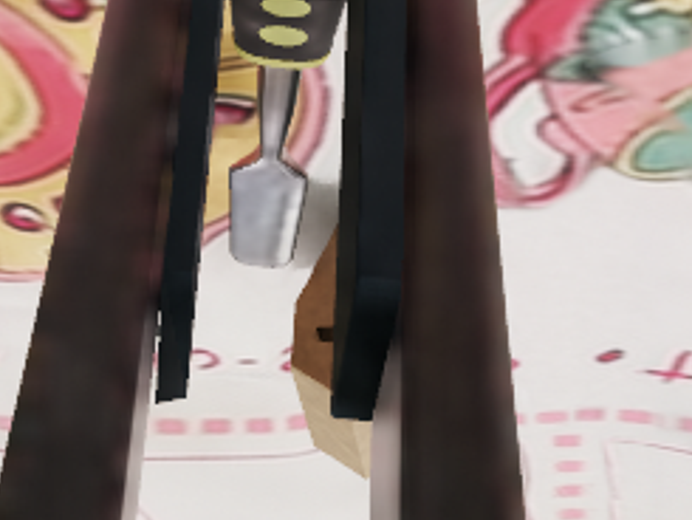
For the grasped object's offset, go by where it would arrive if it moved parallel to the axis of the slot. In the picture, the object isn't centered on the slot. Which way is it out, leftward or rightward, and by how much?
Leftward, 7.8 mm

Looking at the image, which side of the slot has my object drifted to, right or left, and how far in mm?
Left, 7.8 mm

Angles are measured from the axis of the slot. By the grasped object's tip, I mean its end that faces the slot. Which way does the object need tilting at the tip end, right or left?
Right

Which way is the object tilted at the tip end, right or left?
Left

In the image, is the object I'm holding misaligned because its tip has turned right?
No

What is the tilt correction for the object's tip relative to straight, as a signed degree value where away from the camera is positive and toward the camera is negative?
-3°

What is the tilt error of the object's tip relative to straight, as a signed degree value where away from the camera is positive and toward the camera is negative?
+3°

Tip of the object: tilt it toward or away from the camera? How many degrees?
Toward, 3°

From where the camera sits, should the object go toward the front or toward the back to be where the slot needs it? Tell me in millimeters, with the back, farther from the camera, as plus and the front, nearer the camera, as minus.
-5.1 mm

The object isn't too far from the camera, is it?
Yes, it is.
